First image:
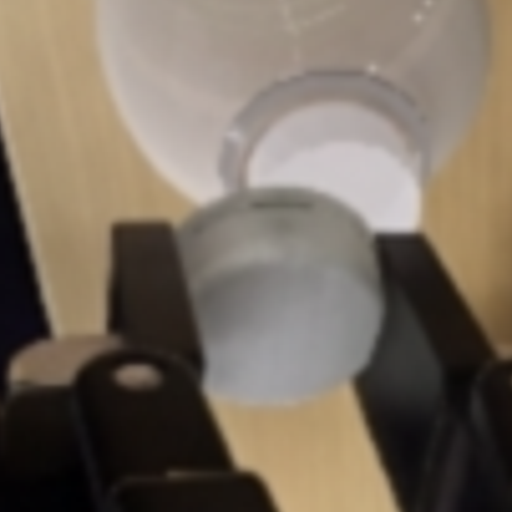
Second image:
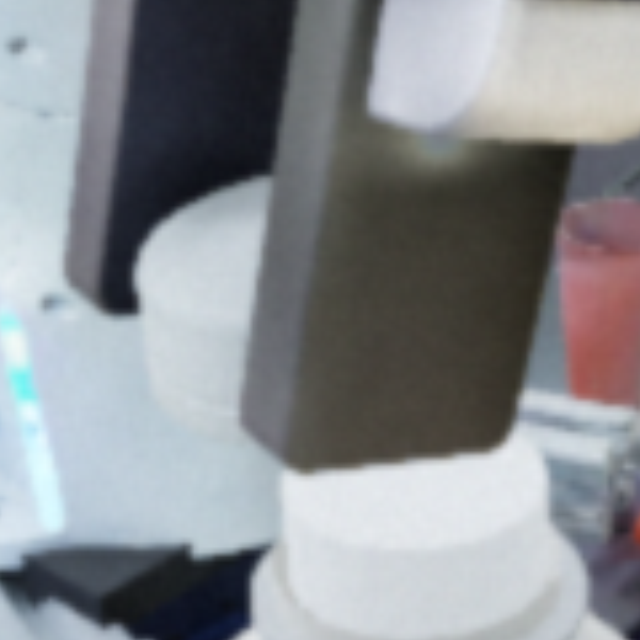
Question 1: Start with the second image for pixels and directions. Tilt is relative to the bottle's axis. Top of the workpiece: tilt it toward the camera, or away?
Away
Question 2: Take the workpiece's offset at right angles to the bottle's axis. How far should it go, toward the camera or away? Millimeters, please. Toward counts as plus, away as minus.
+6.4 mm
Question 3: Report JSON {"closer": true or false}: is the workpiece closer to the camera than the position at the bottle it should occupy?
{"closer": false}
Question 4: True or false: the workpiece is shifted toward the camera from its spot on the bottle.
False
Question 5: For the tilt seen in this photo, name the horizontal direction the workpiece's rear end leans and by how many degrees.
Left, 4°
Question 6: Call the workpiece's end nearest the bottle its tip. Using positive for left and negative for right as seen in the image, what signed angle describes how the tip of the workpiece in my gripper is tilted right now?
-4°
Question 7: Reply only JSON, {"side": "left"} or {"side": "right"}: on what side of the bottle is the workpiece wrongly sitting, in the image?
{"side": "left"}
